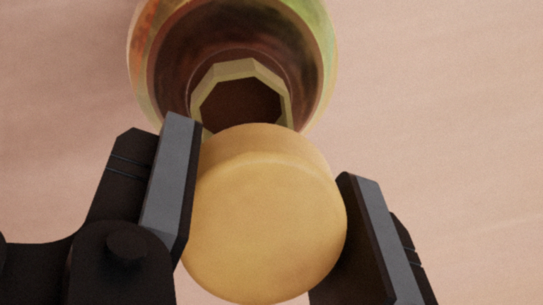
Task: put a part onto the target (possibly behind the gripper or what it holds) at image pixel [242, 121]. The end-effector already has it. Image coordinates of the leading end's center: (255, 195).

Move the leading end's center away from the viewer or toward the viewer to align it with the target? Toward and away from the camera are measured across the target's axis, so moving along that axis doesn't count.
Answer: Toward

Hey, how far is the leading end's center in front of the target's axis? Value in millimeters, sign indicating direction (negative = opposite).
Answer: -5.3
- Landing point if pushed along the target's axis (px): (246, 141)
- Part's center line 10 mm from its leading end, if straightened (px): (259, 219)

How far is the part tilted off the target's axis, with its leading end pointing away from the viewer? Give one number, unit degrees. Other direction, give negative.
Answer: 1

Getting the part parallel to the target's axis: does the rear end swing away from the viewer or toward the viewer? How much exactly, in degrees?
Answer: 1° away
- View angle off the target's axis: 19°
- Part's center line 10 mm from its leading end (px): (260, 218)
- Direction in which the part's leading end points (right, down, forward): [-0.11, -0.36, 0.93]
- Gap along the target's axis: 29.7 mm
